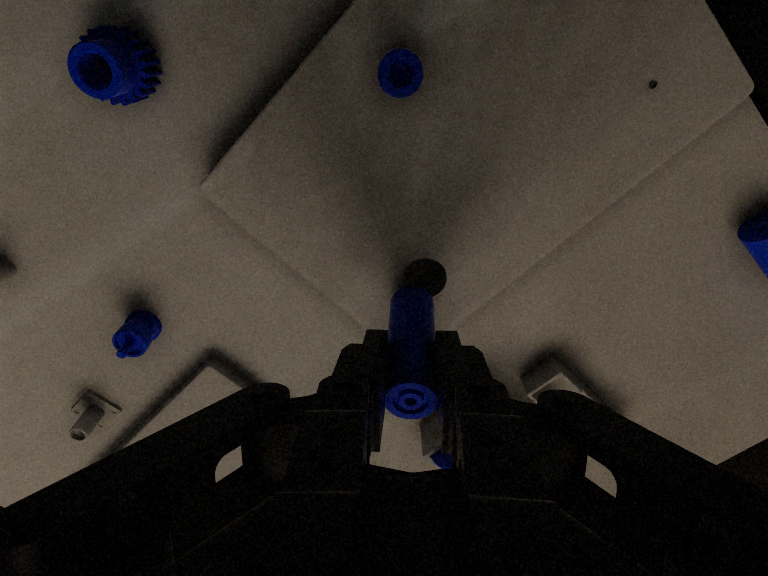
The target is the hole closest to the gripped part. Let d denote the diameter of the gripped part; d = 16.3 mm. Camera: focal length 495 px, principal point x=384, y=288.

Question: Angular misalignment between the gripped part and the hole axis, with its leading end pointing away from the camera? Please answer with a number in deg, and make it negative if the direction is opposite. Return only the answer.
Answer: -5

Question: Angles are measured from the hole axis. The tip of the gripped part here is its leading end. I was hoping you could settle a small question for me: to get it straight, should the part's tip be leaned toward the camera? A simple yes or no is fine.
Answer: No

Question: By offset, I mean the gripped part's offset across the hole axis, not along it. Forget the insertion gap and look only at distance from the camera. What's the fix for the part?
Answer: Move it toward the camera.

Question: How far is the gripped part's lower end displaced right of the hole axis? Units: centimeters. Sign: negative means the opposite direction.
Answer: -0.6

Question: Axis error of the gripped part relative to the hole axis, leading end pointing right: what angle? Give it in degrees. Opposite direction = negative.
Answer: 4

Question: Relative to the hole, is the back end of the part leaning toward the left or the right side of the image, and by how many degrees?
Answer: Toward the left side, 4 degrees
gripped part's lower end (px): x=412, y=303
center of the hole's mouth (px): x=424, y=278
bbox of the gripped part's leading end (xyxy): [390, 285, 433, 320]
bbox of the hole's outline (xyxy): [401, 258, 446, 298]
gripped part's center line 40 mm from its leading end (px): x=410, y=380
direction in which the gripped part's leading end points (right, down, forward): [0.05, -0.56, 0.82]
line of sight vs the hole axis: 28 degrees
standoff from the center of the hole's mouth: 0.5 cm
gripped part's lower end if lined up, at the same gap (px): x=425, y=285
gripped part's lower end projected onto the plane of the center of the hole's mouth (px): x=411, y=296
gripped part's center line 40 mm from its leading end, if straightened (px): x=418, y=371
